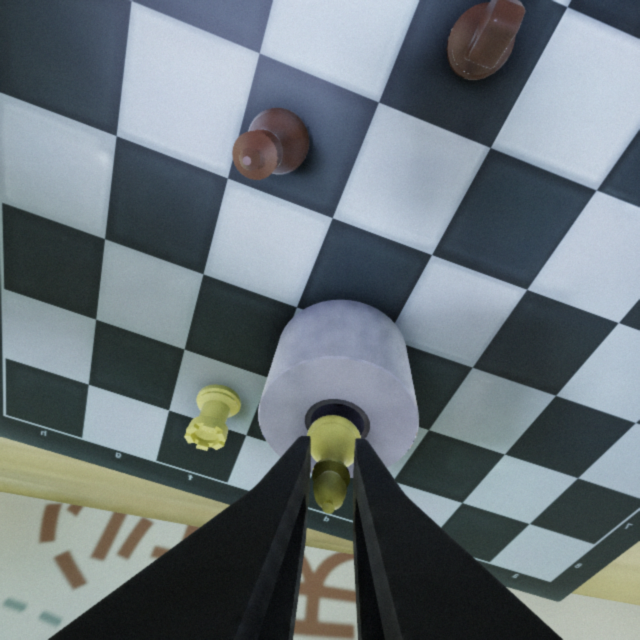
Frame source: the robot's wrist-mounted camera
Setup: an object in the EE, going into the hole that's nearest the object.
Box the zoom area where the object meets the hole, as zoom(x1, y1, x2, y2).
zoom(200, 340, 470, 610)
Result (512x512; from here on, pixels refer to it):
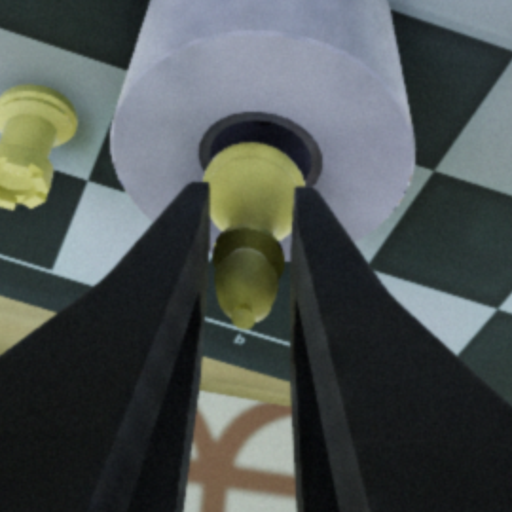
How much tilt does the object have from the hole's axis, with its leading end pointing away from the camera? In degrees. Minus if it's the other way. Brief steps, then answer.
If it were straight, the object would be seen about 45° from end-on
It's seen about 28° from end-on
Its back end leans 45 - 28 = 17° nearer to the camera, so its leading end points further from the camera
So: 17
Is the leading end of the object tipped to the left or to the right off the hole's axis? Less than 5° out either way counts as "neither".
neither
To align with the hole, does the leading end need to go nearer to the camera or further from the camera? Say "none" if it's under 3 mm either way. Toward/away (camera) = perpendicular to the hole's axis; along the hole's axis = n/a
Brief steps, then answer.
Leading end at (254, 188), hole at (260, 159)
Gap along the axis ≈ 6.9 mm
Pushed straight in, it lands at (256, 158)
Its miss has a component of 0.8 px nearer to the camera
Scale that way ≈ 4.44 px/mm
Offset = 0.8 / 4.44 = 0.2 mm
So: none
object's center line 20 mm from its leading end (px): (251, 258)
